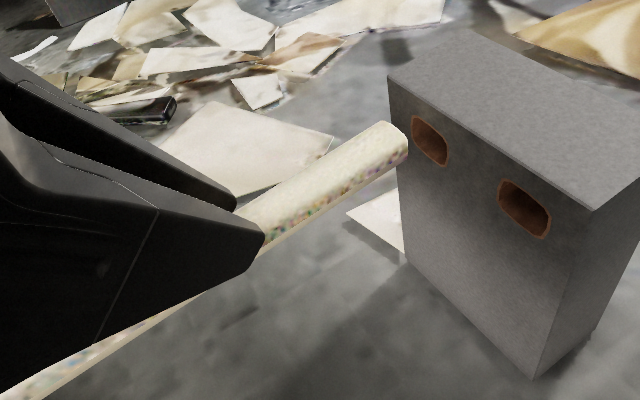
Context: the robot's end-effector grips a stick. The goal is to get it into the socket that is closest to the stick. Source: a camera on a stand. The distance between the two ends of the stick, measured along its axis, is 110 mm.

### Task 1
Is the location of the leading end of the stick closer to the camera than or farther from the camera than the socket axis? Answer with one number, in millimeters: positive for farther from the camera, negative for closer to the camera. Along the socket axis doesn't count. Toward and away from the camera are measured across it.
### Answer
-4.3
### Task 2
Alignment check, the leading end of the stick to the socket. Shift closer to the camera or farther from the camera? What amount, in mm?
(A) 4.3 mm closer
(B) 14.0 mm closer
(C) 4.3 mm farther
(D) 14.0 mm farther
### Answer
C
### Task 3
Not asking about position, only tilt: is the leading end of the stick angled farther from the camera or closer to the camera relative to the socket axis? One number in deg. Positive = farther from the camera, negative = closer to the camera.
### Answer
0
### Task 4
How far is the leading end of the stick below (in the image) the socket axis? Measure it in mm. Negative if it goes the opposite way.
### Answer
-5.4
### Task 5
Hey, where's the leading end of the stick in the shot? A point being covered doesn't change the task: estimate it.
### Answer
(397, 137)
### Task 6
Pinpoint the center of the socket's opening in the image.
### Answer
(429, 141)
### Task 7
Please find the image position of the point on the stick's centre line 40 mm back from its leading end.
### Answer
(268, 219)
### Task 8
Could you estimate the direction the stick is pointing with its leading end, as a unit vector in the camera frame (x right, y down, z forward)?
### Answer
[0.81, -0.53, 0.25]
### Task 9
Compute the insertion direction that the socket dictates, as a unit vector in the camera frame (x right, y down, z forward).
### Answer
[0.82, -0.52, 0.25]
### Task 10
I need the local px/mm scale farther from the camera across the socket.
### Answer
1.8
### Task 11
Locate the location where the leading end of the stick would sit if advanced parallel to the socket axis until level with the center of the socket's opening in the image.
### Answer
(425, 120)
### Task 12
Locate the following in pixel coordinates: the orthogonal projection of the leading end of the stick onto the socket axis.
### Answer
(402, 158)
